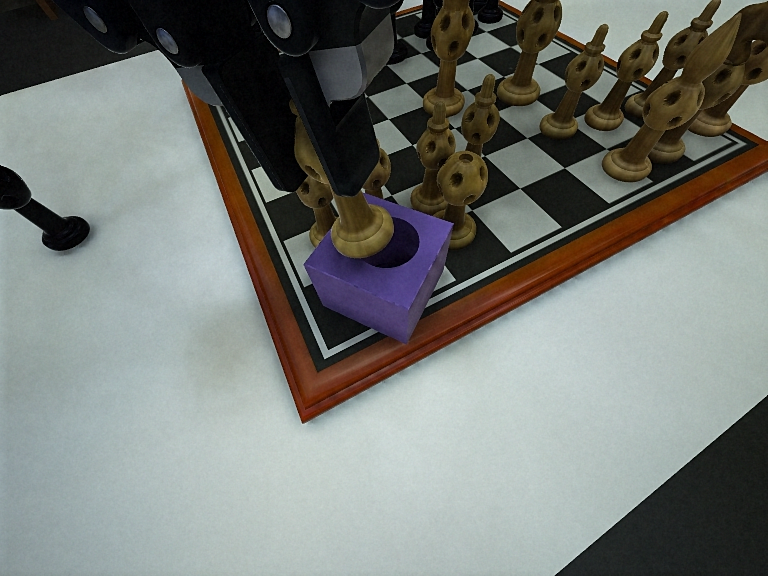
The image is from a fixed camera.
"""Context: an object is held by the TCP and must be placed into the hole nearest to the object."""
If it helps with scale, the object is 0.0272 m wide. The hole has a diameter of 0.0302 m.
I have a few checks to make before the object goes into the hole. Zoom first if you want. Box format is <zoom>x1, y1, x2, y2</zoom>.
<zoom>300, 140, 470, 310</zoom>
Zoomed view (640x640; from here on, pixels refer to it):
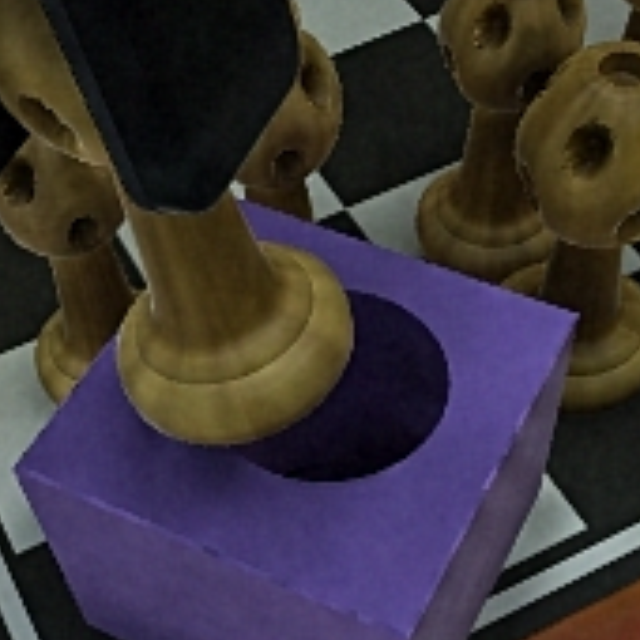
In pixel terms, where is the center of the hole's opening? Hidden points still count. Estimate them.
[327, 380]
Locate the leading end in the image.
[241, 358]
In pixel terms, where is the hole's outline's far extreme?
[315, 289]
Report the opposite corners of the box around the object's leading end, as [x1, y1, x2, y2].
[131, 274, 355, 450]
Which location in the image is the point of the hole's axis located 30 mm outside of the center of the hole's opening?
[316, 195]
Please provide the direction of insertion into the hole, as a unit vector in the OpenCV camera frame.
[0.05, 0.50, 0.87]
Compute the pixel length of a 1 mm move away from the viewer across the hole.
6.4
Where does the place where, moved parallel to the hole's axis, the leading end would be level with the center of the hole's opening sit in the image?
[249, 408]
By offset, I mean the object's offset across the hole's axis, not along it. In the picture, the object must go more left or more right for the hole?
More right
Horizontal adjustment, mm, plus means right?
10.0 mm
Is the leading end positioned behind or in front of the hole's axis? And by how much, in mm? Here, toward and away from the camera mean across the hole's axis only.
in front, 3.0 mm
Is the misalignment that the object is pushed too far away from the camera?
No
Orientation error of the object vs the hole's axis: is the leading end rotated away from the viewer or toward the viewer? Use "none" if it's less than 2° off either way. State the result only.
toward
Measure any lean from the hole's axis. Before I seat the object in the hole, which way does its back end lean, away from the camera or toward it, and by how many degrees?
Away from the camera, by 5 degrees.
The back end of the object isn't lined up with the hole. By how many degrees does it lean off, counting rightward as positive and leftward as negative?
-10°
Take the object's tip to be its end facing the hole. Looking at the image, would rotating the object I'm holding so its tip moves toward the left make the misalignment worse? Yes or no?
No
